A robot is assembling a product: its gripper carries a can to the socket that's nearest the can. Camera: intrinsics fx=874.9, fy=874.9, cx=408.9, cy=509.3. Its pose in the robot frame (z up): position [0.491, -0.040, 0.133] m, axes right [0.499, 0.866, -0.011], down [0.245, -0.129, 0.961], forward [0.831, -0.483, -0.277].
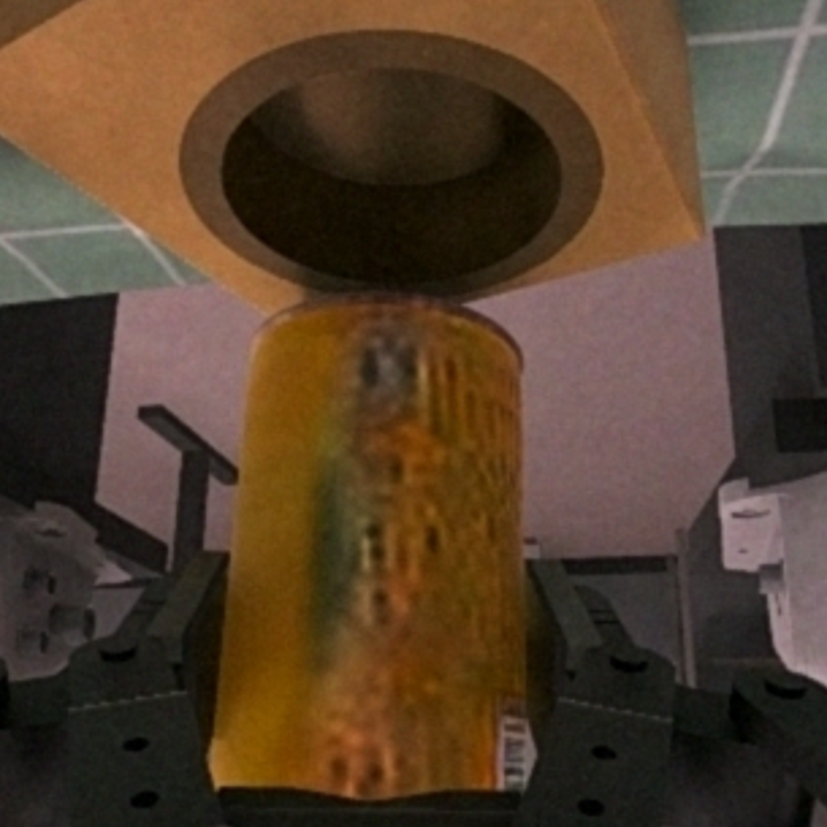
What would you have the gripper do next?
Move the can 27 mm closer to the camera. Then push it straight in.

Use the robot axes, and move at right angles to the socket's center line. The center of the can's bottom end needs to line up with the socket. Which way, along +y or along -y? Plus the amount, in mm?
15 mm +y

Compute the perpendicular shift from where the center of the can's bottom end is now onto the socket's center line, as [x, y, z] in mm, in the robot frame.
[-22.8, 14.6, 0.0]

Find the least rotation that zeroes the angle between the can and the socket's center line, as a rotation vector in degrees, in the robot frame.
[-1, 1, 0]

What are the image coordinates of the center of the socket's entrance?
(392, 195)

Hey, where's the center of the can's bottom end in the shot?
(386, 361)

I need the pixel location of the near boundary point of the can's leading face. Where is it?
(388, 289)

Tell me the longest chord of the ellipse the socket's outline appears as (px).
341

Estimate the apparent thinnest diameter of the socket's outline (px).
216

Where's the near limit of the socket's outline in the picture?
(394, 67)

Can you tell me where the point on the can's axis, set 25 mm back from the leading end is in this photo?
(381, 489)

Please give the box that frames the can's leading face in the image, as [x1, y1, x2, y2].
[249, 289, 523, 415]

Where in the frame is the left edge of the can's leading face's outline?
(250, 355)

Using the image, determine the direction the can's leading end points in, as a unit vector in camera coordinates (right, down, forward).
[0.03, -0.96, 0.29]

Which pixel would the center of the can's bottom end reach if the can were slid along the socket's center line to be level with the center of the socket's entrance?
(388, 284)

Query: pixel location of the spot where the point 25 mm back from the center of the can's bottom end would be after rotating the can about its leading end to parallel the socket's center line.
(384, 490)
